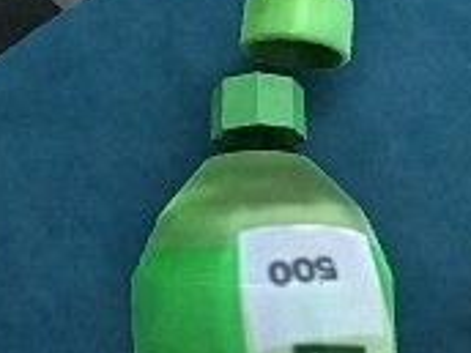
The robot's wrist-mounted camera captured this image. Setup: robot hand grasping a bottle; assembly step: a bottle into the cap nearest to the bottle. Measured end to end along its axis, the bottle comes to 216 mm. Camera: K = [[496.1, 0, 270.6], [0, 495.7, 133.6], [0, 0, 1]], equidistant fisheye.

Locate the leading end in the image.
[257, 91]

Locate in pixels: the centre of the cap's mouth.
[294, 54]

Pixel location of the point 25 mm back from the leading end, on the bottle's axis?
[259, 177]

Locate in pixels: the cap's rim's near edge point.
[298, 39]

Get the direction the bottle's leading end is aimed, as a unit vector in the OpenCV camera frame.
[-0.02, -0.95, 0.30]

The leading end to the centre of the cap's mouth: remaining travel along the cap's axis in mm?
10.1 mm

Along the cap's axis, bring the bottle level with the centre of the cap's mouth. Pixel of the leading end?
[261, 57]

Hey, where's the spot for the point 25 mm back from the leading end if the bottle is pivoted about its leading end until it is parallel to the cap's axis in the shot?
[247, 179]

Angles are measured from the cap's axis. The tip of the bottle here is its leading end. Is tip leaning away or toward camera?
away

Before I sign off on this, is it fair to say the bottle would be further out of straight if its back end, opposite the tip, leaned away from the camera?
No

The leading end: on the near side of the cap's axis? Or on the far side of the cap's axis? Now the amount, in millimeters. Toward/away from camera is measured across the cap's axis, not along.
Can't tell exactly from this view: somewhere between 4.0 mm to the far side and 15.0 mm to the far side. I'd look again from closer, or from another side.

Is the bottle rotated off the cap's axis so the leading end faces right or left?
left

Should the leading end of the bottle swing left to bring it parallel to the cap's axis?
no
